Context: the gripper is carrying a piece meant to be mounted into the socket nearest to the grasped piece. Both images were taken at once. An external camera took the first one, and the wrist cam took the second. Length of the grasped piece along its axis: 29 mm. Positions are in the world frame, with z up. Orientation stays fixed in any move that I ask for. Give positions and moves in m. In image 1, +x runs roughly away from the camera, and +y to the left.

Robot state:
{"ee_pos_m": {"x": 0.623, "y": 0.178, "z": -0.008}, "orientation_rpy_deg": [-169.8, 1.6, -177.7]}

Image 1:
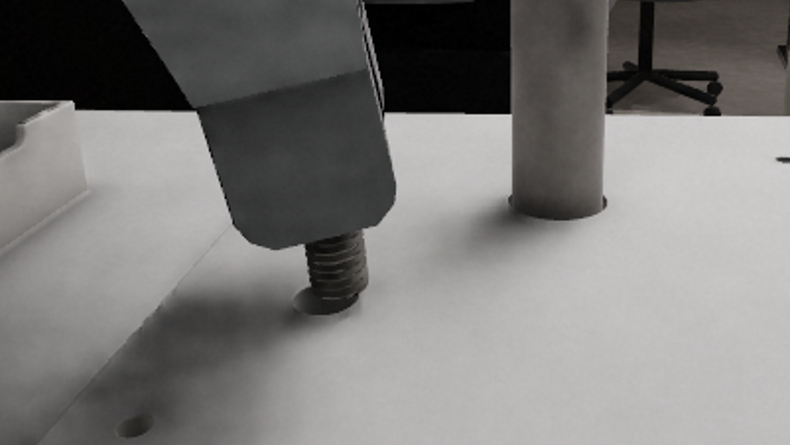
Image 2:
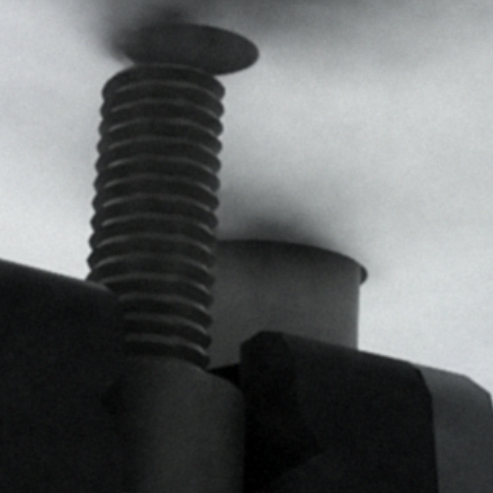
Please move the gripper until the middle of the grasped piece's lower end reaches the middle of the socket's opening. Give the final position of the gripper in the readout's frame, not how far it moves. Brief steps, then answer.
Now at {"x": 0.623, "y": 0.178, "z": -0.008}
Move by {"x": 0.001, "y": 0.002, "z": -0.002}
x: 0.623 + 0.001 = 0.624
y: 0.178 + 0.002 = 0.180
z: -0.008 - 0.002 = -0.010
So: {"x": 0.624, "y": 0.180, "z": -0.010}
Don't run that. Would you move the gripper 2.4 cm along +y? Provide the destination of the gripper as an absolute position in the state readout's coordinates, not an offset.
{"x": 0.623, "y": 0.202, "z": -0.008}
